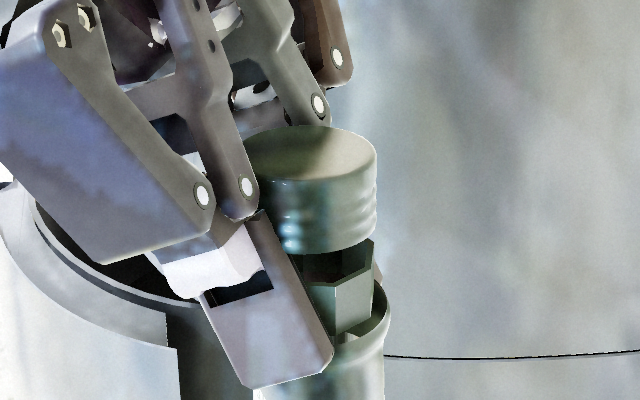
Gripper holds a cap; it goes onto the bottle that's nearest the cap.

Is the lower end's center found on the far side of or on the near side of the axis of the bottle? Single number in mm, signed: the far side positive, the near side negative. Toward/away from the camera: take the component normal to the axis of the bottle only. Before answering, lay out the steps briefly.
Lower end at (305, 223), bottle at (317, 252)
Gap along the axis ≈ 5.1 mm
Pushed straight on, it lands at (305, 242)
Its miss has a component of 10.5 px to the far side
Scale that way ≈ 2.7 px/mm
Offset = 10.5 / 2.7 = 3.9 mm
Final answer: 3.9

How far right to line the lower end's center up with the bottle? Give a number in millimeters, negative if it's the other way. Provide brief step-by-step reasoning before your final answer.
Lower end at (305, 223), bottle at (317, 252)
Gap along the axis ≈ 5.1 mm
Pushed straight on, it lands at (305, 242)
Its miss has a component of 12.2 px left
Scale that way ≈ 4.55 px/mm
Offset = 12.2 / 4.55 = 2.7 mm
Final answer: 2.7

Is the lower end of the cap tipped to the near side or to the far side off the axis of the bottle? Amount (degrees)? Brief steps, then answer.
If it were straight, the cap would be seen about 54° from end-on
It's seen about 65° from end-on
Its top leans 65 - 54 = 11° to the far side, so its lower end points to the near side
Final answer: 11° to the near side
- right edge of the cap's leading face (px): (376, 222)
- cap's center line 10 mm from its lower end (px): (304, 181)
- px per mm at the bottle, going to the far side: 2.7
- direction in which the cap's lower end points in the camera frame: [0.01, 0.91, 0.42]
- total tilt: 10°
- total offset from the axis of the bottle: 4.7 mm
